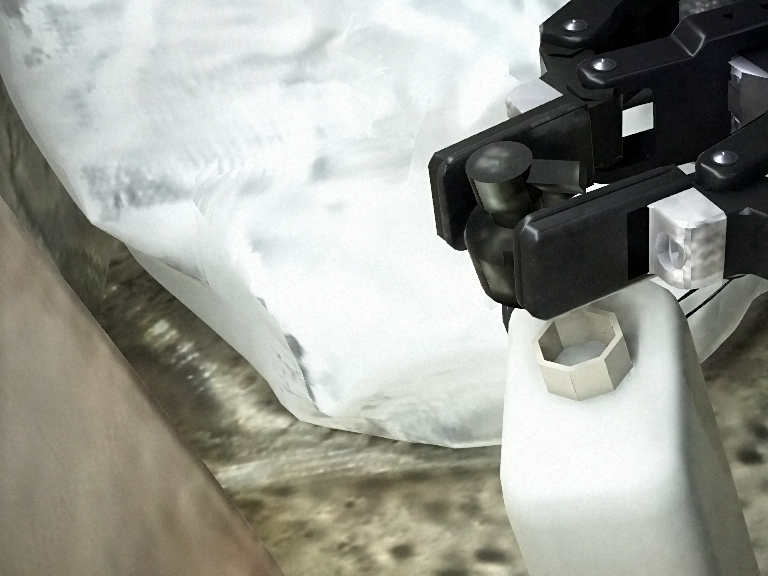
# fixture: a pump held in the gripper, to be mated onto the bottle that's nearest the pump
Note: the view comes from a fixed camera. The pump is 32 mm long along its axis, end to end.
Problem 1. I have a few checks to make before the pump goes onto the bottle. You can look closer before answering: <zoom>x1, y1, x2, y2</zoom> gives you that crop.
<zoom>390, 100, 700, 410</zoom>
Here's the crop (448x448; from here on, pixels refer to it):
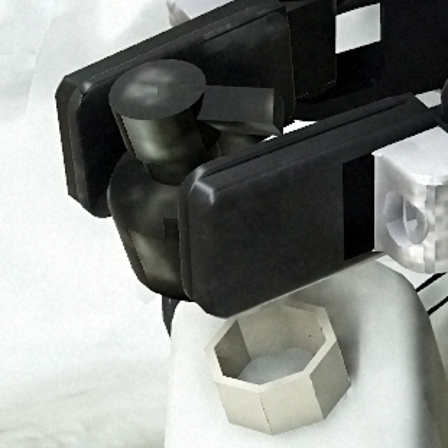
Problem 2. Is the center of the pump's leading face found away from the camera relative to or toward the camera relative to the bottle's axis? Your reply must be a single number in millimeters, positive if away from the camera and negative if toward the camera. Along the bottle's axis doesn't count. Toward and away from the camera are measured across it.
8
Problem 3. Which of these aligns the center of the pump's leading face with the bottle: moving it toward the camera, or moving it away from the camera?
Toward
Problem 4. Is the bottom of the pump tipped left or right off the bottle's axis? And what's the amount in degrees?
Right, 1°
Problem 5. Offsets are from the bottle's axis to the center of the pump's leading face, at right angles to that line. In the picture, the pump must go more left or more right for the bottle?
More right
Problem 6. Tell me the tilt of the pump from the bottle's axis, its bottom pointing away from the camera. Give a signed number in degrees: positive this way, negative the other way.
0
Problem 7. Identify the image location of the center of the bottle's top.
[269, 344]
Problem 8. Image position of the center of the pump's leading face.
[215, 249]
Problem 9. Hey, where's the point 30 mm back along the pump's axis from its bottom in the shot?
[157, 91]
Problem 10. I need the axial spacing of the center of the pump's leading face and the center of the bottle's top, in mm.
13 mm
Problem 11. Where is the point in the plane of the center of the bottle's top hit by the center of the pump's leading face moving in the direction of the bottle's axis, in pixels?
[238, 315]
